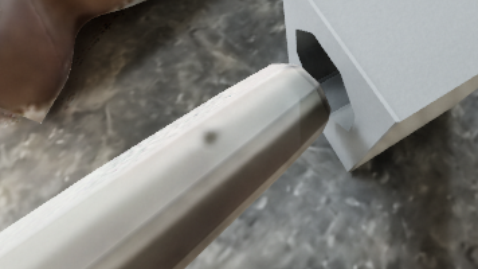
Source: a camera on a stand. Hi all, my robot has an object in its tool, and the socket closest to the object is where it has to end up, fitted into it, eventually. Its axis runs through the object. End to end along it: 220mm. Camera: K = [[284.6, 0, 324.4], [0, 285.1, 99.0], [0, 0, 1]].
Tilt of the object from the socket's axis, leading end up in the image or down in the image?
up
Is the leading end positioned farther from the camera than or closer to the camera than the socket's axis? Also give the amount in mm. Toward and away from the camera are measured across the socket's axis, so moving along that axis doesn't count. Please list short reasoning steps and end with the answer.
Leading end at [306, 92], socket at [322, 81]
Gap along the axis ≈ 5.2 mm
Pushed straight in, it lands at [321, 83]
Its miss has a component of 1.8 px farther from the camera
Scale that way ≈ 0.96 px/mm
Offset = 1.8 / 0.96 = 1.9 mm
=> farther, 1.9 mm
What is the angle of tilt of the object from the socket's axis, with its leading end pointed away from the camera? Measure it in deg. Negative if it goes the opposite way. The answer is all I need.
16
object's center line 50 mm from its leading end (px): [127, 231]
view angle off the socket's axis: 74 degrees
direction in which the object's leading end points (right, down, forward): [0.67, -0.56, 0.49]
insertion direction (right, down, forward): [0.85, -0.46, 0.25]
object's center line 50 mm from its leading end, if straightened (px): [124, 187]
